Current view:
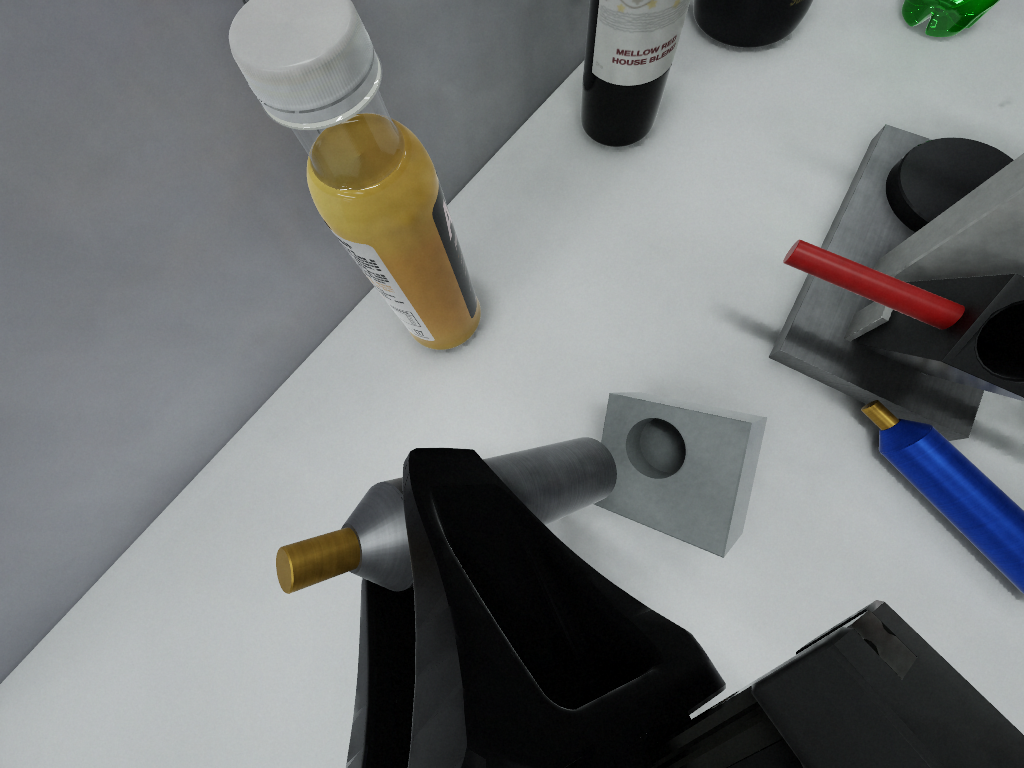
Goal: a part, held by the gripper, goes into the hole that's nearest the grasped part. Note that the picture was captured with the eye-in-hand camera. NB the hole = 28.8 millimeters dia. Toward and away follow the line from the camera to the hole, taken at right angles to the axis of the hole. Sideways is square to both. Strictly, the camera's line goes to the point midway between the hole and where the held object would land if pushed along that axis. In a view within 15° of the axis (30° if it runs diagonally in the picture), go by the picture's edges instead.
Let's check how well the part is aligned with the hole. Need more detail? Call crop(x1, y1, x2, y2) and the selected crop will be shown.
crop(490, 330, 720, 560)
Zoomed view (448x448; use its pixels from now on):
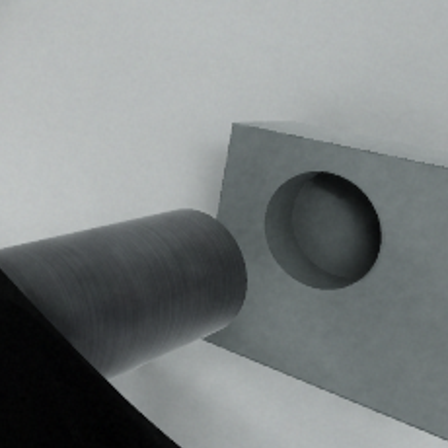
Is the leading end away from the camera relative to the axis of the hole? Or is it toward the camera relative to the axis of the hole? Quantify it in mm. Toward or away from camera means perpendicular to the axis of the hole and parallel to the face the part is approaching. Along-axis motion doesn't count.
18 mm away
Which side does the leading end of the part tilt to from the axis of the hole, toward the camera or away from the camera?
toward
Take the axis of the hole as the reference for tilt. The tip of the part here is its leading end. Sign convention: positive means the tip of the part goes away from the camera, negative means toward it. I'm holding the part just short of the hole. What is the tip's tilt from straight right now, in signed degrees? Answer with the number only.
-3
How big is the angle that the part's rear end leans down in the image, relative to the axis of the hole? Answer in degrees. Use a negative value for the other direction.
+1
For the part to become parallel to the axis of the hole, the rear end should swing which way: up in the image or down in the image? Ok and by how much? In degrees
1 deg up
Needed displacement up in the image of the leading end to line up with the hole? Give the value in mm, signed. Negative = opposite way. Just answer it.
0
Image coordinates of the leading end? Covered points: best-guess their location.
(194, 269)
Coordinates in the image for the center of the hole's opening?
(320, 230)
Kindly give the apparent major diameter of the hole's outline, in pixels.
123
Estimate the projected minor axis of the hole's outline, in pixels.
111
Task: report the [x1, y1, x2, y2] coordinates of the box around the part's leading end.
[143, 207, 250, 332]
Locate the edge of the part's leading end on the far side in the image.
(147, 283)
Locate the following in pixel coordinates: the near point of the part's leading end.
(246, 254)
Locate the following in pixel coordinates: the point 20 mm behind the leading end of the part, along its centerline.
(142, 286)
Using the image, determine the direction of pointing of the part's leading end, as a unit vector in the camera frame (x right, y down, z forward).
[0.68, -0.03, 0.74]
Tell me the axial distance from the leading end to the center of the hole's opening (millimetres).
33
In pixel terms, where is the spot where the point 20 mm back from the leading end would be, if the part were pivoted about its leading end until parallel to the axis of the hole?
(146, 284)
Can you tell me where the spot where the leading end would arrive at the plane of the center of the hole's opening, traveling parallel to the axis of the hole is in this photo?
(257, 250)
